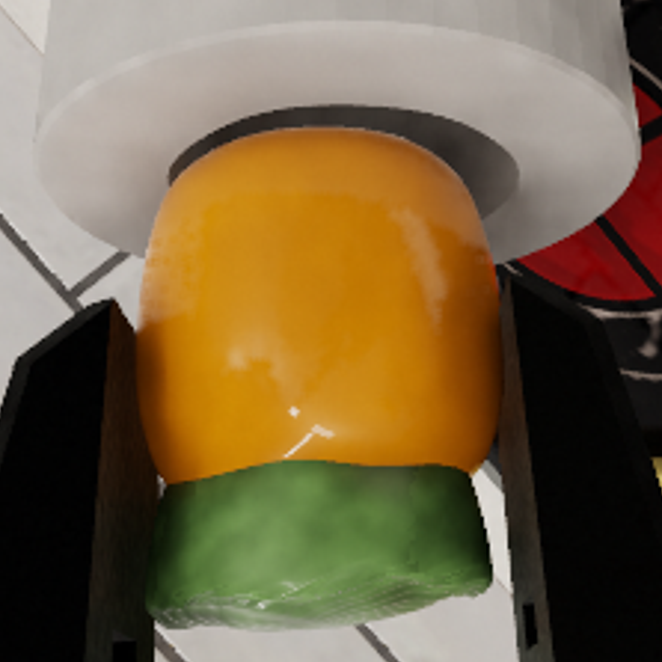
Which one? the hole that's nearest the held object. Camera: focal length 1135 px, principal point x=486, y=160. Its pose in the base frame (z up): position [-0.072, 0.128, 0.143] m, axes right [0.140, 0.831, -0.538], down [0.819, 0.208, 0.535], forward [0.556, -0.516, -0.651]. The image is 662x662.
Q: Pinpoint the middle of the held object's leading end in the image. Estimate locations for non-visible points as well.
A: x=322, y=175

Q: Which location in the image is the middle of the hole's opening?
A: x=347, y=187

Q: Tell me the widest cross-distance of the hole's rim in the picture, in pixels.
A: 351 px

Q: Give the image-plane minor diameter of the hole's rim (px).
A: 146 px

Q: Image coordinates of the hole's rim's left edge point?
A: x=169, y=190

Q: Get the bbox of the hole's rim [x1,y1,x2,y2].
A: [167, 104, 519, 251]

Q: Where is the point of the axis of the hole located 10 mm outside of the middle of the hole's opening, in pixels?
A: x=348, y=266

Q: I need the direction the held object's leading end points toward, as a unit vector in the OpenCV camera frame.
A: [-0.06, -0.91, 0.41]

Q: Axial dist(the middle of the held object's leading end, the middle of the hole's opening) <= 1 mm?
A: yes

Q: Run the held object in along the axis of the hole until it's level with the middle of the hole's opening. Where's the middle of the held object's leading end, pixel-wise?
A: x=322, y=172

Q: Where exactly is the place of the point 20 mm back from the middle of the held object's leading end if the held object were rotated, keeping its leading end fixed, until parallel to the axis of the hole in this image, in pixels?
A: x=324, y=344

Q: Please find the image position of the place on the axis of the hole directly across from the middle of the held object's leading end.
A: x=347, y=190

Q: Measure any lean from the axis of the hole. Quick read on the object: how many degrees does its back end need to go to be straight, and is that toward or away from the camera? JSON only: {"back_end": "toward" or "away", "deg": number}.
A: {"back_end": "toward", "deg": 2}

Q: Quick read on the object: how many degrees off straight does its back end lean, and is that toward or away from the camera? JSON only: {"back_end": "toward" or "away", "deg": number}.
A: {"back_end": "away", "deg": 2}

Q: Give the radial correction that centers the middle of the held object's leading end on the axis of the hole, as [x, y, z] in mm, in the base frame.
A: [4.1, 0.2, -2.9]

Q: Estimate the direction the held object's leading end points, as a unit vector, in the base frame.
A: [-0.52, -0.46, -0.72]

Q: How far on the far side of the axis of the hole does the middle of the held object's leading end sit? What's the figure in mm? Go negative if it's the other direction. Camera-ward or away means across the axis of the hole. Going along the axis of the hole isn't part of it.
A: -4.2

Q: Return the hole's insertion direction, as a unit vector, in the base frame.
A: [-0.50, -0.47, -0.73]

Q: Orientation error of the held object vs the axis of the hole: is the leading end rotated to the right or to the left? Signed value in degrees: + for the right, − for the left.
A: 0
